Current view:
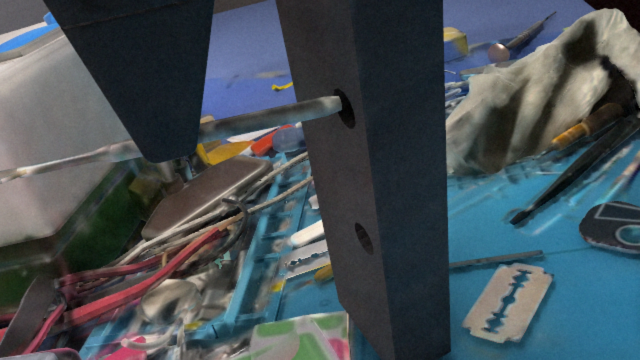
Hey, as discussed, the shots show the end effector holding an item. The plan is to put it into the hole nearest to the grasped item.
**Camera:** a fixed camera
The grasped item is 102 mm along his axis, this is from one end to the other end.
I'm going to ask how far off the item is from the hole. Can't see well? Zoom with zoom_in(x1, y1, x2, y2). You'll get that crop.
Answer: zoom_in(210, 40, 370, 200)
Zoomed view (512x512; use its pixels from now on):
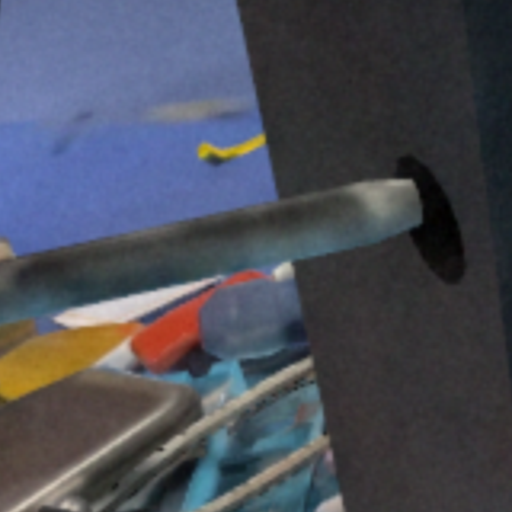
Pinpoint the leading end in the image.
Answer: (415, 201)
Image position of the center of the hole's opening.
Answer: (429, 220)
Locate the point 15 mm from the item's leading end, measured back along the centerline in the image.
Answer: (219, 249)
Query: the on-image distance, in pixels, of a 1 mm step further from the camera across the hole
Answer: 4.8
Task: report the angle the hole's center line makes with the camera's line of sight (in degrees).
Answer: 69.2
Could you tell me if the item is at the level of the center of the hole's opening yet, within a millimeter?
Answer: Yes
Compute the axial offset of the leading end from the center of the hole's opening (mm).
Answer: 1
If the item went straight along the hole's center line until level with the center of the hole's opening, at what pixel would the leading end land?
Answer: (427, 196)
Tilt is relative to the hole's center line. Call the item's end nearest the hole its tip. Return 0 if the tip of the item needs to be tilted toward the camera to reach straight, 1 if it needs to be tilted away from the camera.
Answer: 1
